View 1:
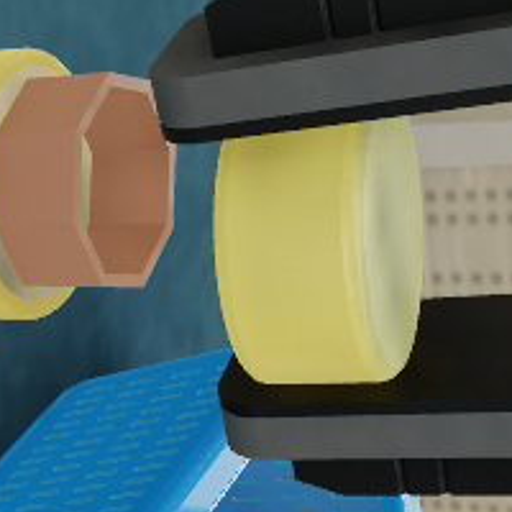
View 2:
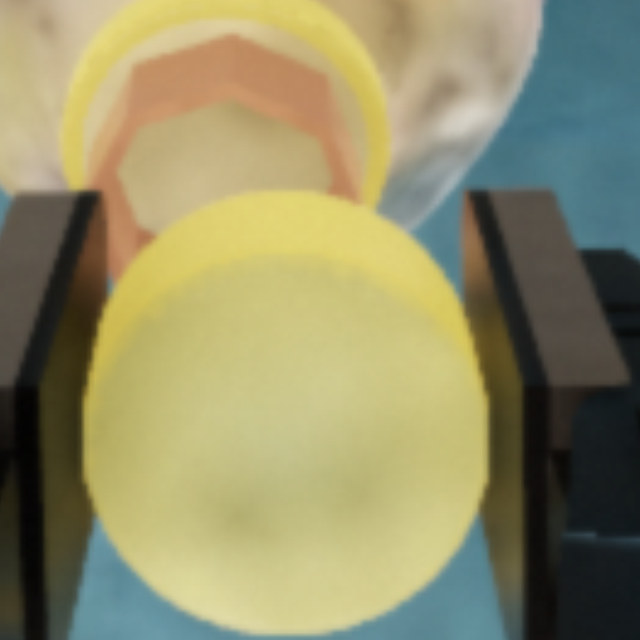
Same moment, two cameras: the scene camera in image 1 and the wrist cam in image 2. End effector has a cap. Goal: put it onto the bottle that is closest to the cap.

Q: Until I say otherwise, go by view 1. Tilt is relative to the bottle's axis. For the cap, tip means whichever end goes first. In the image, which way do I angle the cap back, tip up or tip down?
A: Tip up
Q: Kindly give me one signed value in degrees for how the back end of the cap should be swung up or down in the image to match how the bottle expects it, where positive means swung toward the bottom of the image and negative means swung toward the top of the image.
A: +3°
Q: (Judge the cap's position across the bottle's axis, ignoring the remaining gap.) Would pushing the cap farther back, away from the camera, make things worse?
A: No
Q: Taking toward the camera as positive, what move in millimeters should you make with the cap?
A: -2.0 mm
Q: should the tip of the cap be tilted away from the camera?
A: yes
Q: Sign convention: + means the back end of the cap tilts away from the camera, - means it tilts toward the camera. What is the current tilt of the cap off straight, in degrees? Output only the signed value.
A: +8
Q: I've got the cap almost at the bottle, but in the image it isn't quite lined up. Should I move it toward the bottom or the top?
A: top
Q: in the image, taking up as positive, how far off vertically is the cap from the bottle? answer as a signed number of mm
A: -6.3 mm
